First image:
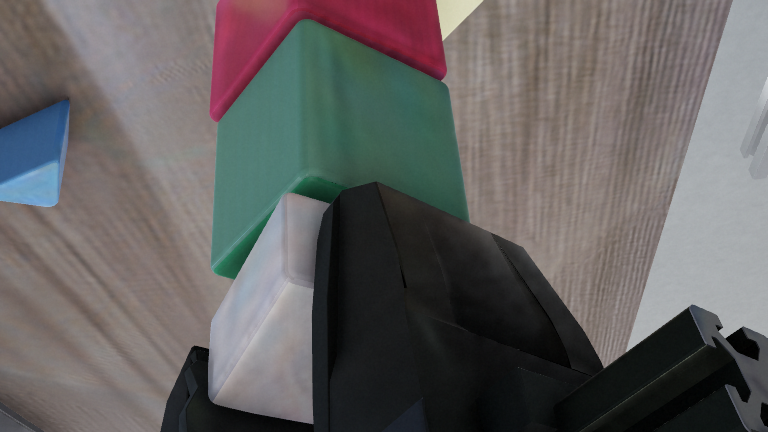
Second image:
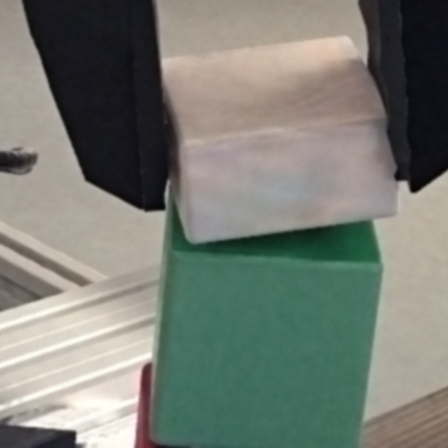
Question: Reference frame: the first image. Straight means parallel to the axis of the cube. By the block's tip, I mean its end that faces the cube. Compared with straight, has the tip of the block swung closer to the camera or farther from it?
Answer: farther
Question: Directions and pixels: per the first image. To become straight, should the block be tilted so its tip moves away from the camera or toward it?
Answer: It should be tilted so its tip moves toward the camera.
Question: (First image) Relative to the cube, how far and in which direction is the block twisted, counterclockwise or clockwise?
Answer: It's twisted 8° counterclockwise.
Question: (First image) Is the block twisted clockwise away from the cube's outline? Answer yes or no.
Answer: No
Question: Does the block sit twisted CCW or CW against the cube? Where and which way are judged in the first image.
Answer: It sits twisted 8° CCW.
